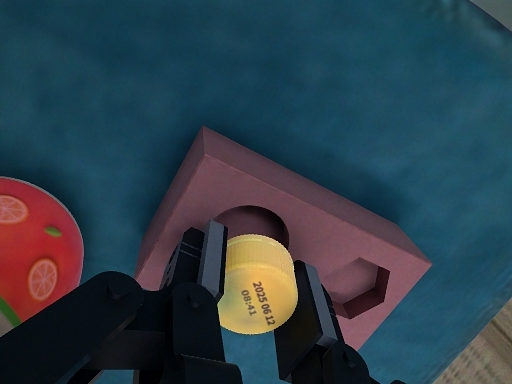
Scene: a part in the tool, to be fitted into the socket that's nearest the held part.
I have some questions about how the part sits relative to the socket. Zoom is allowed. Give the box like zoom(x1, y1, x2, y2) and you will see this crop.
zoom(180, 130, 370, 320)
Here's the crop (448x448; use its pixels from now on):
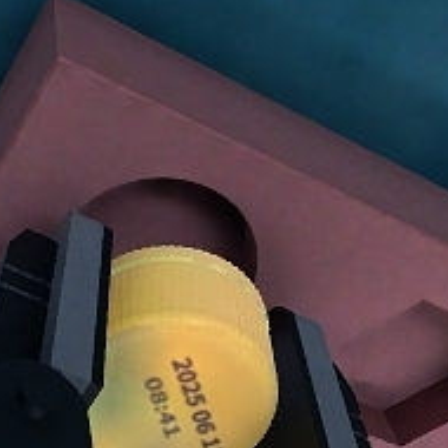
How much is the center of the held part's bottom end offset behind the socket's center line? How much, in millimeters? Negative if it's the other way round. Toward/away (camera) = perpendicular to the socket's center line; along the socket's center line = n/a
2.2
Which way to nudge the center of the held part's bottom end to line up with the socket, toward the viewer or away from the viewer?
toward
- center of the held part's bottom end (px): (166, 329)
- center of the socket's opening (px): (154, 270)
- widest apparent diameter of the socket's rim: 211 px
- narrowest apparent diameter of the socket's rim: 174 px
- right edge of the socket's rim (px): (257, 248)
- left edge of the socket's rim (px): (51, 293)
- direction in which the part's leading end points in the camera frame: [-0.04, -0.45, 0.89]
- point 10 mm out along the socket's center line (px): (162, 306)
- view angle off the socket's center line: 34.5°
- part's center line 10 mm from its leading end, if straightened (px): (175, 372)
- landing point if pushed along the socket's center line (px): (156, 281)
